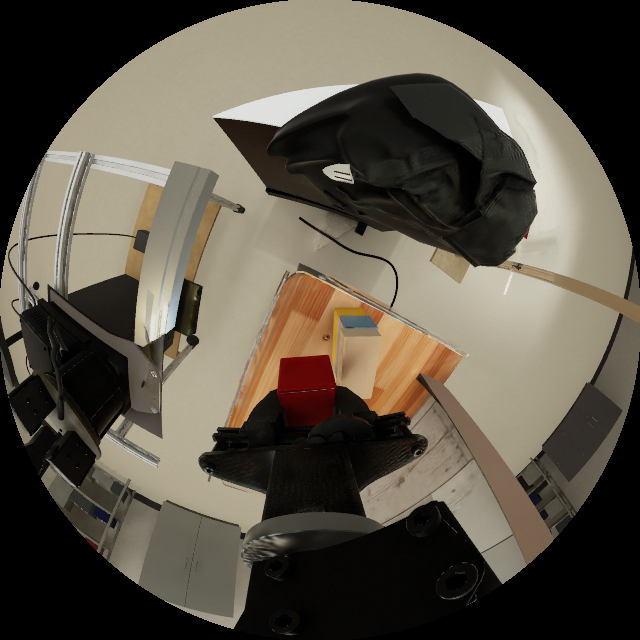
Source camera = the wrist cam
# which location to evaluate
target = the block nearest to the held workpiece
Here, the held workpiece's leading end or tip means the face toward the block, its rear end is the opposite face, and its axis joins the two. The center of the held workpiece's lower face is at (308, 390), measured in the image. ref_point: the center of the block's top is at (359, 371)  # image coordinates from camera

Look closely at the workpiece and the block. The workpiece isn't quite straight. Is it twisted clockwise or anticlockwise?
anticlockwise
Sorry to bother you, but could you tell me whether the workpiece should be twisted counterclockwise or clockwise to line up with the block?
Clockwise
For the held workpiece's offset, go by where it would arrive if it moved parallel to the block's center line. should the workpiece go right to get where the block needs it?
yes
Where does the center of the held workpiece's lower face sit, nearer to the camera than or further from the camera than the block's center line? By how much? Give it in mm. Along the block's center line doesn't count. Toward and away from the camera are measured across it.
8 mm nearer
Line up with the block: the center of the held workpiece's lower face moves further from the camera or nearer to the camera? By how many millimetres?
8 mm further
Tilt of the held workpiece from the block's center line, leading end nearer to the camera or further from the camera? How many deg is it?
6° nearer
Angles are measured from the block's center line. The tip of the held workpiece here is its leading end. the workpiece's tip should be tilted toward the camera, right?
no
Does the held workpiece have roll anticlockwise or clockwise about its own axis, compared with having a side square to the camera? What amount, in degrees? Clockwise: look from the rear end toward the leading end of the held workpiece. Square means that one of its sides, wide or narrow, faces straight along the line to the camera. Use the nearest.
2° anticlockwise
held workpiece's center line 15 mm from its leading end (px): (309, 407)
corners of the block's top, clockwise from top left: (343, 336), (382, 336), (371, 398), (338, 400)
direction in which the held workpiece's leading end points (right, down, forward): [-0.08, -0.45, 0.89]
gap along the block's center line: 21 mm
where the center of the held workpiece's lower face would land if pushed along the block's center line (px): (307, 373)
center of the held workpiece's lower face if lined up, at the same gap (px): (365, 387)
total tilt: 6°
